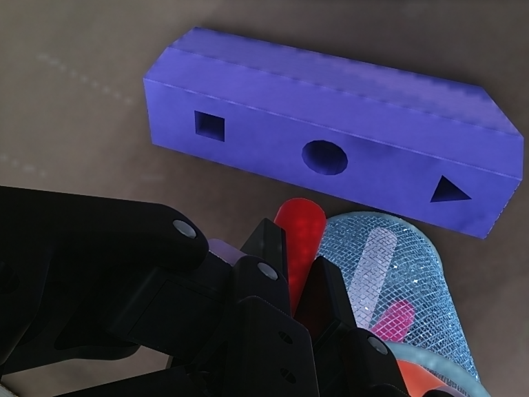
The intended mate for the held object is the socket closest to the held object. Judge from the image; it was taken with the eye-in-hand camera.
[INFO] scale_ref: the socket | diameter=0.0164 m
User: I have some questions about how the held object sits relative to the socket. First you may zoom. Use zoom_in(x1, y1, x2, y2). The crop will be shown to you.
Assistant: zoom_in(180, 120, 420, 360)
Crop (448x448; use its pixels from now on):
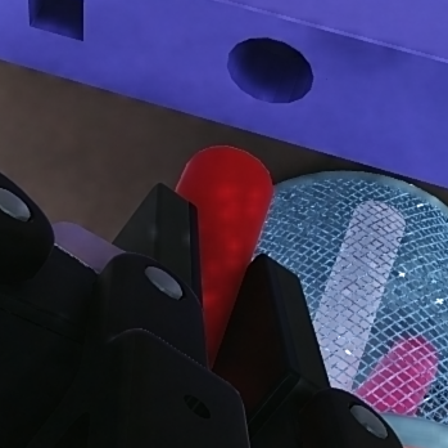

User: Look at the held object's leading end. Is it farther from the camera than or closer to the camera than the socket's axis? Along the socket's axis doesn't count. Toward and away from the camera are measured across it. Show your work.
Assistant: Leading end at (231, 177), socket at (269, 71)
Gap along the axis ≈ 30.0 mm
Pushed straight in, it lands at (275, 56)
Its miss has a component of 15.9 px closer to the camera
Scale that way ≈ 3.86 px/mm
Offset = 15.9 / 3.86 = 4.1 mm
Final answer: Closer

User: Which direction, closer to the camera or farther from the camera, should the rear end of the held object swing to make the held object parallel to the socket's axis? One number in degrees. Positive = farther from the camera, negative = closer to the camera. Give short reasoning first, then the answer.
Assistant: Leading end at (231, 177)
10 mm back along its center line: (215, 218)
If it were straight, that would be at (214, 223)
The difference has a component of 4.4 px closer to the camera
At about 3.7 px/mm, that's 4.4 / 3.7 = 1.2 mm
Its rear end leans asin(1.2 / 10) = 7° that way, so its leading end points farther from the camera
Final answer: +7
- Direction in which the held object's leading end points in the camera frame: [0.31, -0.63, 0.71]
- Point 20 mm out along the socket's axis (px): (241, 148)
